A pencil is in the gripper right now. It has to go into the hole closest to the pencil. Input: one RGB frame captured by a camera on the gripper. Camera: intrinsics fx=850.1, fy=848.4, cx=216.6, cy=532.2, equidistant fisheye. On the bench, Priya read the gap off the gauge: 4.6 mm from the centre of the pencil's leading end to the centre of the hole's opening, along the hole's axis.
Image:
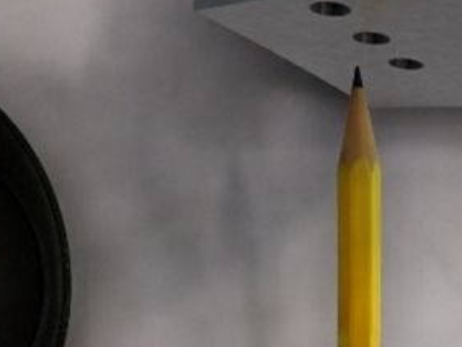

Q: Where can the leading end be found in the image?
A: [357, 65]
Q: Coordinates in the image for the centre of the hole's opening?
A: [371, 38]
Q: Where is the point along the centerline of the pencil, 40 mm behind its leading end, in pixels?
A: [358, 281]
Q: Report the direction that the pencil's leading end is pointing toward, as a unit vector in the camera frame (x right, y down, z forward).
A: [-0.02, -0.94, -0.35]
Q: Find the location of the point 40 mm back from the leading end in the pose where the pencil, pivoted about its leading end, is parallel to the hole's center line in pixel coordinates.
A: [337, 280]
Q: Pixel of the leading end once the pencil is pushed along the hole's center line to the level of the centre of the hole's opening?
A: [358, 42]
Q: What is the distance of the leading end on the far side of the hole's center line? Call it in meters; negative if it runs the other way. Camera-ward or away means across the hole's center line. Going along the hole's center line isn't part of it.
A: 0.0029
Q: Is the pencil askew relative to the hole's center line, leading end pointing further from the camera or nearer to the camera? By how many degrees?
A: nearer, 7.1°
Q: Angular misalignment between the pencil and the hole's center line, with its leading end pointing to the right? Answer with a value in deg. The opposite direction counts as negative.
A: -5.4
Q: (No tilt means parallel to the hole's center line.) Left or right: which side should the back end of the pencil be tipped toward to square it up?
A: Left
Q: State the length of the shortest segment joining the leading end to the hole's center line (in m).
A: 0.0036 m
